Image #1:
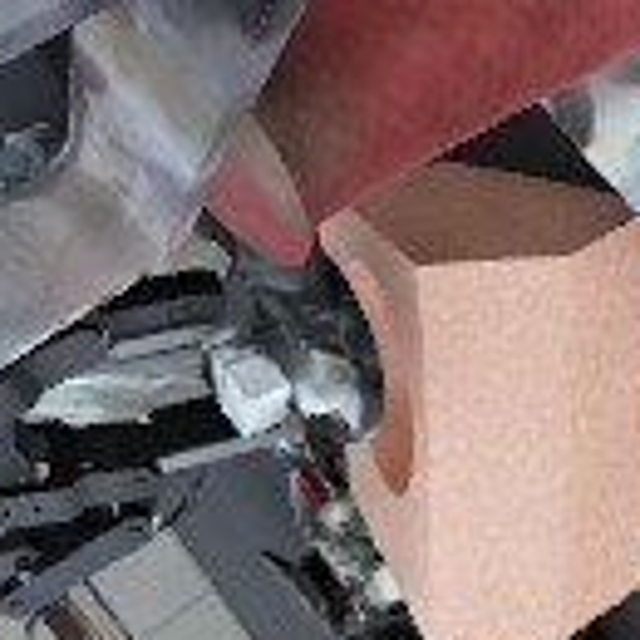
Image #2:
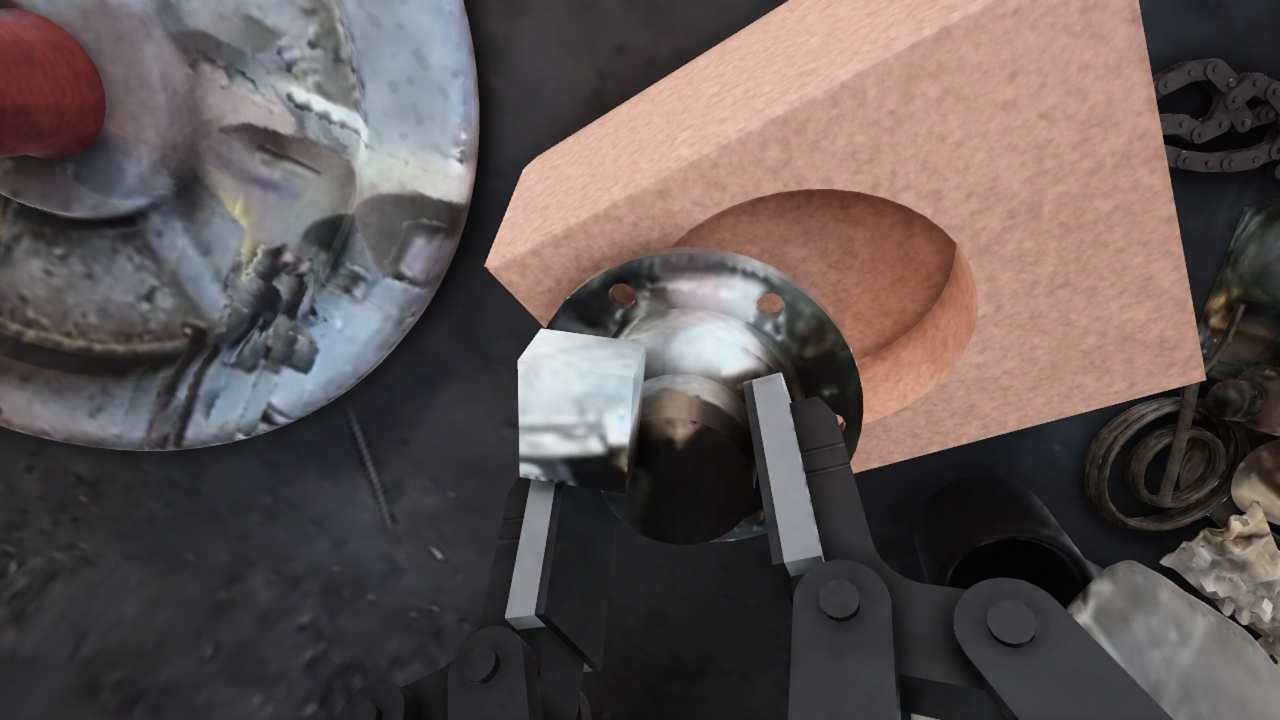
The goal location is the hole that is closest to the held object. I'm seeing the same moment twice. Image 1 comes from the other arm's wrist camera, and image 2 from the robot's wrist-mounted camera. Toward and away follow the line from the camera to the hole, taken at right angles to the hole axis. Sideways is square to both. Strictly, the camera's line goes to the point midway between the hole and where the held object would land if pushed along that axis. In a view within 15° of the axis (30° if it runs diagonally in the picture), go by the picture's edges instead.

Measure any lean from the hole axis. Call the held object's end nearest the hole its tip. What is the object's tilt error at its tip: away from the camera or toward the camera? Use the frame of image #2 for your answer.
The tip is off by 19° away from the camera.
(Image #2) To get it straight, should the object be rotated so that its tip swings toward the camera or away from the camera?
Toward the camera
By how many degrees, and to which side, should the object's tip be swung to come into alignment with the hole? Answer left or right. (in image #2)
2 degrees, left
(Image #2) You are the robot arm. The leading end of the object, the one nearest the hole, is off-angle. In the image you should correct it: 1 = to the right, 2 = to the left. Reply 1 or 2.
2
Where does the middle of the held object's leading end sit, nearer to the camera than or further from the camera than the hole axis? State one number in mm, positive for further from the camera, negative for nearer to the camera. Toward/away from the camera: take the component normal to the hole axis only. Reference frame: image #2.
2.8
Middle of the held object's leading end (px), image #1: (314, 327)
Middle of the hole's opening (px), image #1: (376, 378)
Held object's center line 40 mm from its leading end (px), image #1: (192, 378)
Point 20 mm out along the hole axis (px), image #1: (312, 387)
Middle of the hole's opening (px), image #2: (801, 331)
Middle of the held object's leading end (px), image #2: (692, 402)
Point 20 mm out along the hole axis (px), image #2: (806, 397)
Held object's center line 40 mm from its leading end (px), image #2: (666, 522)
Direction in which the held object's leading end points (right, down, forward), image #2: [0.17, -0.45, 0.88]
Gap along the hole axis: 18.7 mm
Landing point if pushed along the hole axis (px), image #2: (696, 341)
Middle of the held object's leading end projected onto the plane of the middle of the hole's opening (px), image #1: (377, 320)
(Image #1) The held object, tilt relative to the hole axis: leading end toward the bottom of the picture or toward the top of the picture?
Up
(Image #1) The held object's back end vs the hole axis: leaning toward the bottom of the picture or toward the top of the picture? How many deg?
Down, 13°
